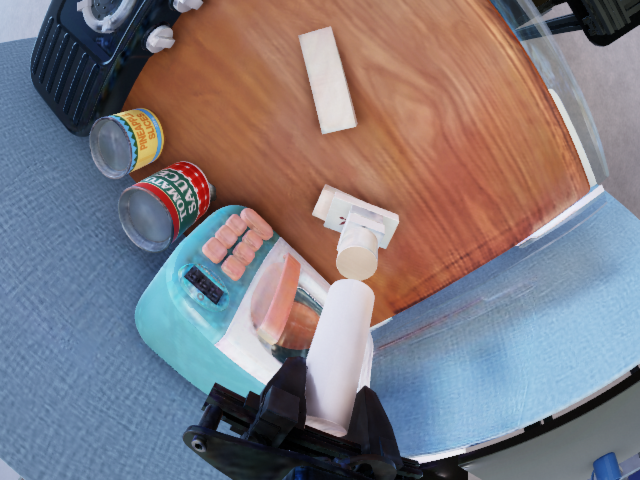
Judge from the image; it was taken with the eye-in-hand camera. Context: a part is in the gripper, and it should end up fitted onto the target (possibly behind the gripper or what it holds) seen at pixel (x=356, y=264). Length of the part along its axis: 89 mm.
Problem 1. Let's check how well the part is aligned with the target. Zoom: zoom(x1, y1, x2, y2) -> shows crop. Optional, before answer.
zoom(180, 180, 440, 440)
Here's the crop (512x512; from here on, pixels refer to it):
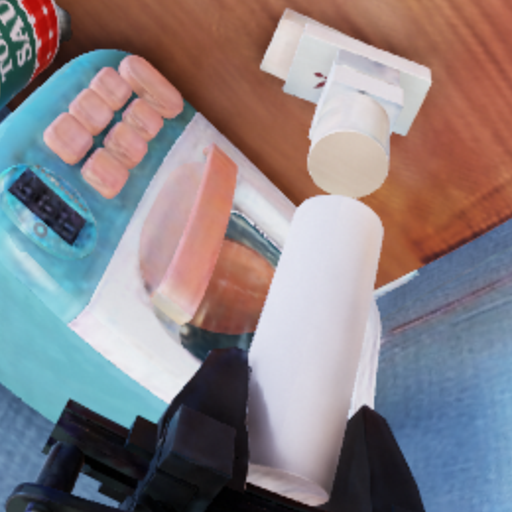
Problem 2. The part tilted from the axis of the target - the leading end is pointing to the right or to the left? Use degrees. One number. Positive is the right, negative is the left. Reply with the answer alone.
+4
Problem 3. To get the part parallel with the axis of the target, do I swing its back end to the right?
Yes
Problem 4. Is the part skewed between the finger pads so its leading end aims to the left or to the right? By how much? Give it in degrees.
1° left
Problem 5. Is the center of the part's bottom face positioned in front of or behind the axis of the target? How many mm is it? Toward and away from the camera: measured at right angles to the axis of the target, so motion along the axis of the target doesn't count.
4.5 mm behind
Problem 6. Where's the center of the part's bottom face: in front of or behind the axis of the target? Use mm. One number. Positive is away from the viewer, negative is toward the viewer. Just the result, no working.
+4.5
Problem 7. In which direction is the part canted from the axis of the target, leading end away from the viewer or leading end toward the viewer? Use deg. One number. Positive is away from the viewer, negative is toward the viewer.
-9
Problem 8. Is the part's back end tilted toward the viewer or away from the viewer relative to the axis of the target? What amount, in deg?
9° away
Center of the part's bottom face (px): (338, 226)
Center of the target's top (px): (347, 165)
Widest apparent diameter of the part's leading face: 91 px
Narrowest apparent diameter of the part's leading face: 61 px
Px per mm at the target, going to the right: 2.8
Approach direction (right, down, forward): [0.18, -0.48, 0.86]
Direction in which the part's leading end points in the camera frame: [0.25, -0.60, 0.76]
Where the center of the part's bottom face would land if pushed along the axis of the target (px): (345, 175)
